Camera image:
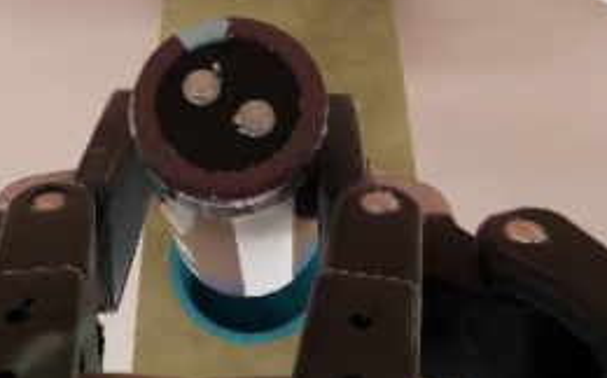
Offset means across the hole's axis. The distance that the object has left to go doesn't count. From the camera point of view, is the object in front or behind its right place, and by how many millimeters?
Behind, 1.9 mm
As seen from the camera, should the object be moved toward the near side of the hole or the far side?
near
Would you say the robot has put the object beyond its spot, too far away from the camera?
Yes
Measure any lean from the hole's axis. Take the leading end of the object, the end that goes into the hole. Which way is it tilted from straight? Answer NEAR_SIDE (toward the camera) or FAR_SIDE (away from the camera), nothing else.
FAR_SIDE
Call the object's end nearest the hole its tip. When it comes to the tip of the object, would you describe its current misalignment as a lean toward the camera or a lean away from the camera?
Away
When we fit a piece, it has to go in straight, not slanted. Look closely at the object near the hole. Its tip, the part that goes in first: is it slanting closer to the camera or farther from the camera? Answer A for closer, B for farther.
B
